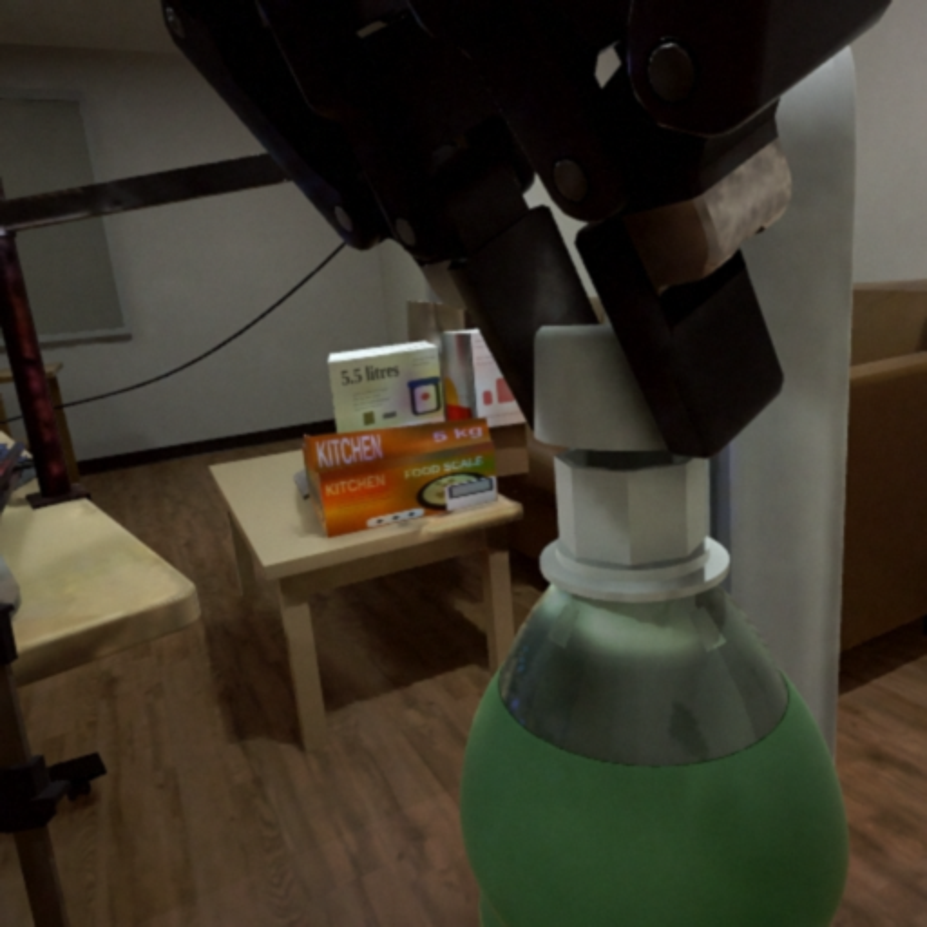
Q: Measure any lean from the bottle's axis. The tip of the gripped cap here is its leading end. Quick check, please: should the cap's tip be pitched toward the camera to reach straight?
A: No
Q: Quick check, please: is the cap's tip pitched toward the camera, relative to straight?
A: Yes
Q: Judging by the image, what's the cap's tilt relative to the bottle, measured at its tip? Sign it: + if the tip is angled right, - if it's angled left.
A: -3°
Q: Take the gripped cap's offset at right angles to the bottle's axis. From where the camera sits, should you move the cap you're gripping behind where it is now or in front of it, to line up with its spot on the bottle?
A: In front
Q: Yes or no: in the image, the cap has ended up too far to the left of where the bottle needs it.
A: Yes
